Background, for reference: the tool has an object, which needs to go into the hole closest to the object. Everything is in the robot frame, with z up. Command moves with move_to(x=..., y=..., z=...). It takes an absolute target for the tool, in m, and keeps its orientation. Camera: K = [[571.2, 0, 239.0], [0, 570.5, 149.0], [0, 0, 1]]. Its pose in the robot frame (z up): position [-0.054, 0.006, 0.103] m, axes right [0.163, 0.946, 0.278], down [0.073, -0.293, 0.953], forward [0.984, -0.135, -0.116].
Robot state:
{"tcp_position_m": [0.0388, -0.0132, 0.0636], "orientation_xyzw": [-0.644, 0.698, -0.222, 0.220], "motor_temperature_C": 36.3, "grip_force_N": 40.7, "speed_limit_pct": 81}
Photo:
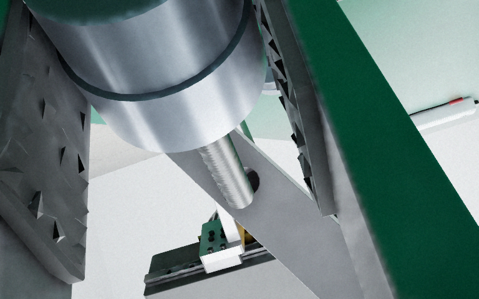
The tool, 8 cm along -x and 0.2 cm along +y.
move_to(x=-0.0412, y=-0.0112, z=0.0636)
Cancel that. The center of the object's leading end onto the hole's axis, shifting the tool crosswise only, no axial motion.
move_to(x=0.0388, y=-0.0123, z=0.0598)
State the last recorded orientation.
[-0.644, 0.698, -0.222, 0.220]
